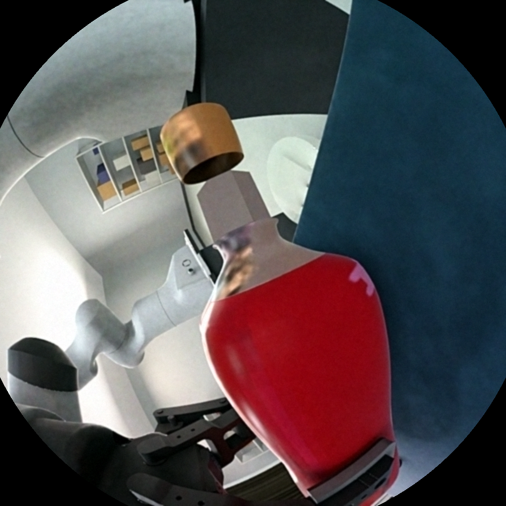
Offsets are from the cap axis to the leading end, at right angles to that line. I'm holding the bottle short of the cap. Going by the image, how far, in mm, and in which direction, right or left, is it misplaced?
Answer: 2 mm, right
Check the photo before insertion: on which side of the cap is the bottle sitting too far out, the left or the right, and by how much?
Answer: The right, 2 mm
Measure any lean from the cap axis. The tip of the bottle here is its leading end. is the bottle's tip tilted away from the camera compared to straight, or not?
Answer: yes
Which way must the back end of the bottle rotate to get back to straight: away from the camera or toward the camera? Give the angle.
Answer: Away from the camera, 16°
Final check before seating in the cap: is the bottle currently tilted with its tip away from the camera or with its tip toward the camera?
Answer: It is tilted with its tip 16° away from the camera.
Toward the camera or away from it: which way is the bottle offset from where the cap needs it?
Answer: Away
